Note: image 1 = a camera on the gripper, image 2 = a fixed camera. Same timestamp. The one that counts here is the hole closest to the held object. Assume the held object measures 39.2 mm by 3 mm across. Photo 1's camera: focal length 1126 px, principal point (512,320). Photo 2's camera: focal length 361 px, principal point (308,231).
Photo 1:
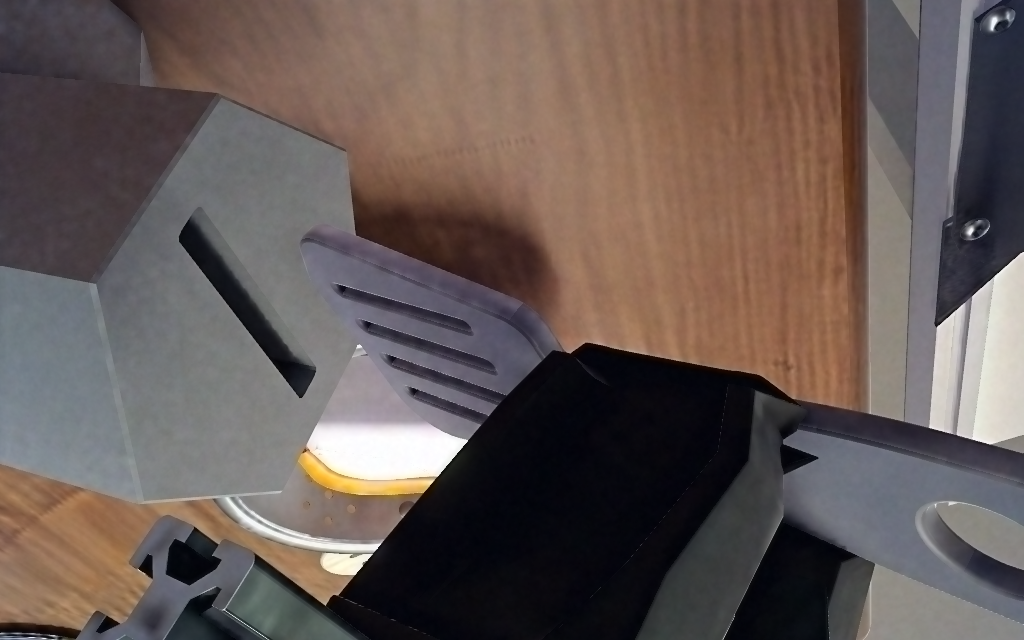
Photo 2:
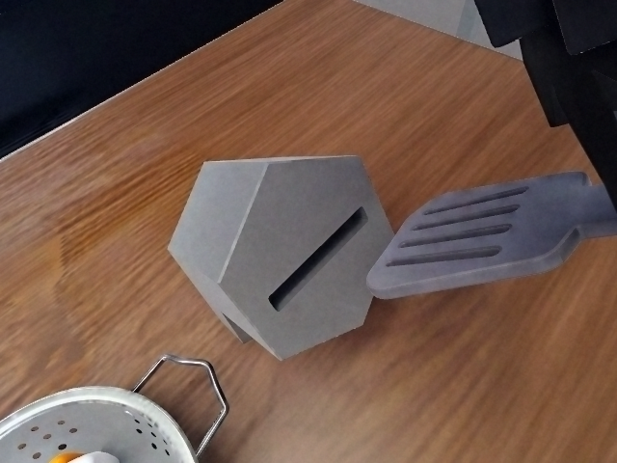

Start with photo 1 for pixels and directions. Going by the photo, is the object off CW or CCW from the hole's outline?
It's off 4° CW.

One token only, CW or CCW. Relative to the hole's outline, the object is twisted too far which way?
CW

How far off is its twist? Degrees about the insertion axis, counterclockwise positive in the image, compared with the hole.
-4

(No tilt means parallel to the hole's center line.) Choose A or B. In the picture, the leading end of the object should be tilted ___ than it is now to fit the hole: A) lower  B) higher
A

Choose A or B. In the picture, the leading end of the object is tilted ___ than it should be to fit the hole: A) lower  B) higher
B

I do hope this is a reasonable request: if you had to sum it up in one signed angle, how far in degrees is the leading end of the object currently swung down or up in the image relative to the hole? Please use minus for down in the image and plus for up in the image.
+5°

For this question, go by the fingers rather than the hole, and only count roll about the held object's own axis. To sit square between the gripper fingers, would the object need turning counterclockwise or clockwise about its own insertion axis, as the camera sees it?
Counterclockwise

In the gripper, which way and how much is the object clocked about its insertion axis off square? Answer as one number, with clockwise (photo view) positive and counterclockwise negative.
6°

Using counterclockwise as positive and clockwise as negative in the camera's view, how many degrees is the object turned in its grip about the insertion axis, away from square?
-6°

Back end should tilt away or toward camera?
away

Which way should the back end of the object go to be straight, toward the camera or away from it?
Away from the camera, by 17°.

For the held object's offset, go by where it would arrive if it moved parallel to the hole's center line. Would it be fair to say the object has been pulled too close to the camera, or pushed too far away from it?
pulled
